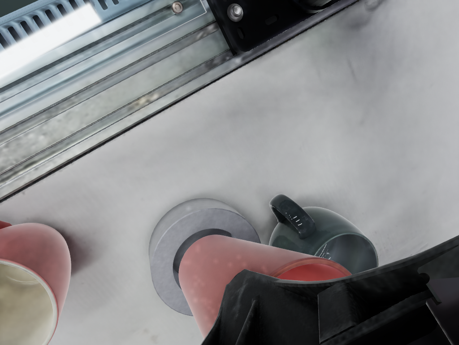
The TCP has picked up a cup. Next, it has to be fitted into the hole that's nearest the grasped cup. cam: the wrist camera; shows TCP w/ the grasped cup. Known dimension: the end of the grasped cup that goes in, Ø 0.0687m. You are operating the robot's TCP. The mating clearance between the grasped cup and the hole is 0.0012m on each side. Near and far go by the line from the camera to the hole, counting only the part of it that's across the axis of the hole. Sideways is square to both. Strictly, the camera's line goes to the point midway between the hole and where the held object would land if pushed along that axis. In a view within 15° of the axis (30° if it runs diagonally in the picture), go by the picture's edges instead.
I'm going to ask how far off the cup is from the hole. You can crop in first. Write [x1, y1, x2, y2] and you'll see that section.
[170, 170, 310, 310]
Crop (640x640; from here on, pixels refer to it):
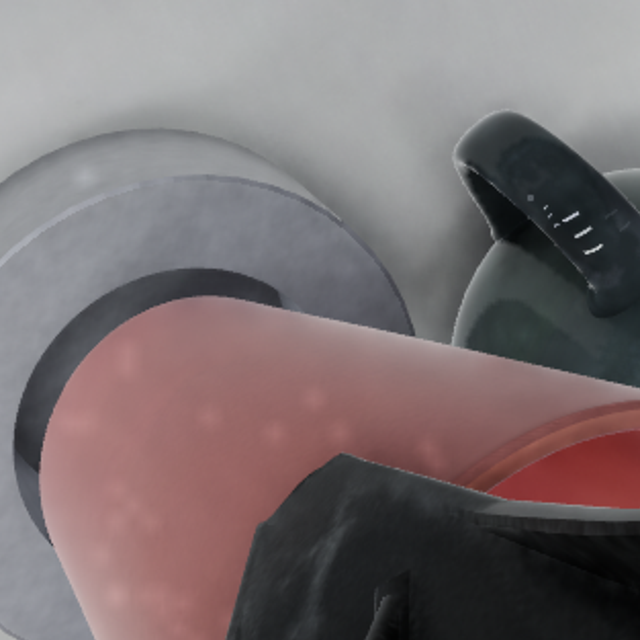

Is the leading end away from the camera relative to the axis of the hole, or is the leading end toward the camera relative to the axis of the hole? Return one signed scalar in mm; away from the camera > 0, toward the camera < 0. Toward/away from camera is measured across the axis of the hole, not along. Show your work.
Leading end at [190, 452], hole at [182, 429]
Gap along the axis ≈ 25.5 mm
Pushed straight in, it lands at [160, 397]
Its miss has a component of 38.7 px toward the camera
Scale that way ≈ 4.27 px/mm
Offset = 38.7 / 4.27 = 9.1 mm
Answer: -9.1

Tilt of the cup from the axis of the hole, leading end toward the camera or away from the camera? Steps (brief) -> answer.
Leading end at [190, 452]
30 mm back along its center line: [253, 503]
If it were straight, that would be at [232, 530]
The difference has a component of 10.2 px toward the camera
At about 5.05 px/mm, that's 10.2 / 5.05 = 2.0 mm
Its tail end leans asin(2.0 / 30) = 4° that way, so its leading end points away from the camera
Answer: Away

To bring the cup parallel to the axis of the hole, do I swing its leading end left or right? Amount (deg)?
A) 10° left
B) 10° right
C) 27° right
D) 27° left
B
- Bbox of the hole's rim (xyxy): [13, 268, 339, 585]
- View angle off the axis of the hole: 29°
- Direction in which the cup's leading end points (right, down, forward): [-0.42, -0.02, 0.91]
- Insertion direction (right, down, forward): [-0.30, -0.16, 0.94]
